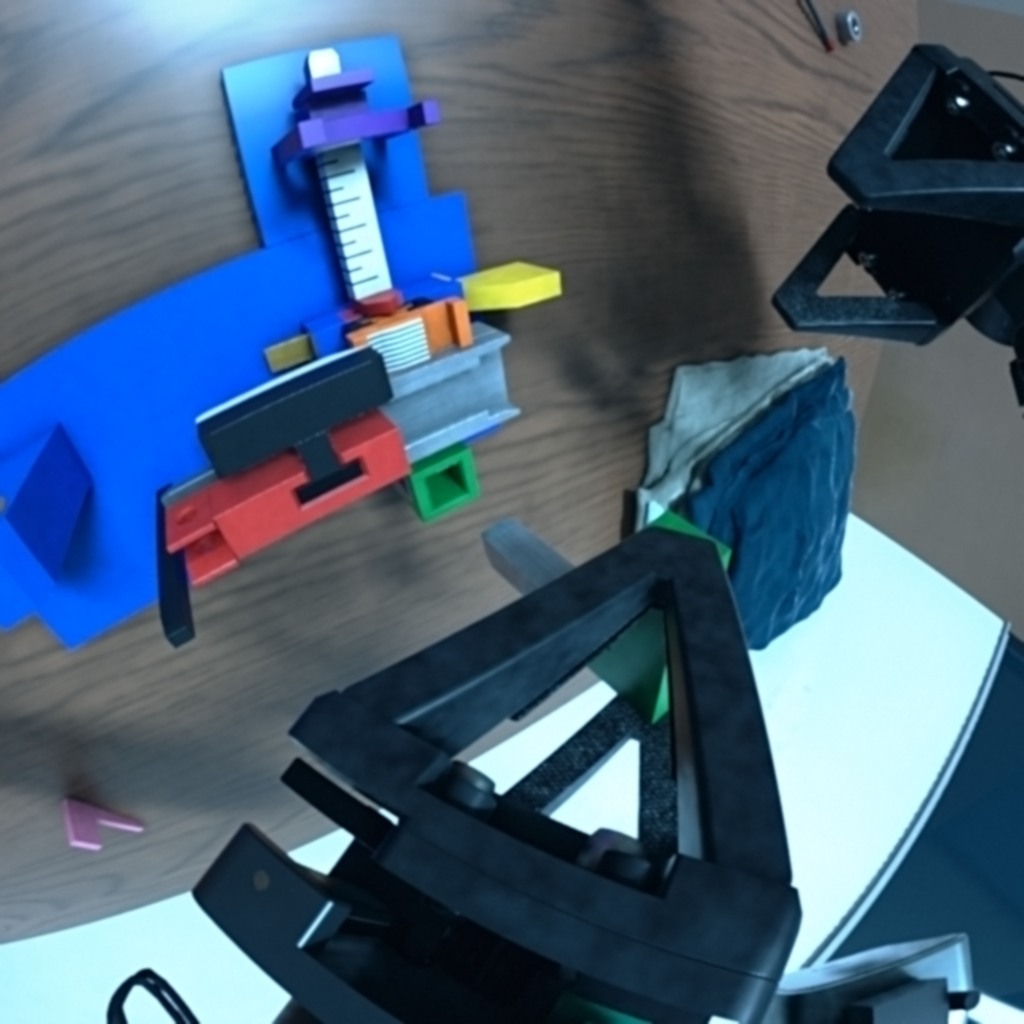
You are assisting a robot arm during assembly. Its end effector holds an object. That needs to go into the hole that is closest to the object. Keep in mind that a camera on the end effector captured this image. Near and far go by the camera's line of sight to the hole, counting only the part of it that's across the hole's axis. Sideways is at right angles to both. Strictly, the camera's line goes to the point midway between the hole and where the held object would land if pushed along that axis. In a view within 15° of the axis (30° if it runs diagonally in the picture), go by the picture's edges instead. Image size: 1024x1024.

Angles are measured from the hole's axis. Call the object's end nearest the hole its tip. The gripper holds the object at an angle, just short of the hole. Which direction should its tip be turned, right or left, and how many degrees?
Right, 3 degrees

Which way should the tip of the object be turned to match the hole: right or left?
Right

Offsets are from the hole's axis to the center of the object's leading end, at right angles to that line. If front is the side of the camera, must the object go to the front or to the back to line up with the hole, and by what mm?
To the front, 9.2 mm.

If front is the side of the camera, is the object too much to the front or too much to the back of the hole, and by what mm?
Too much to the back, 9.2 mm.

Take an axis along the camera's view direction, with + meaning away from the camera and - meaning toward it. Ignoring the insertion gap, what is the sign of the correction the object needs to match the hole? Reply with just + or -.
-
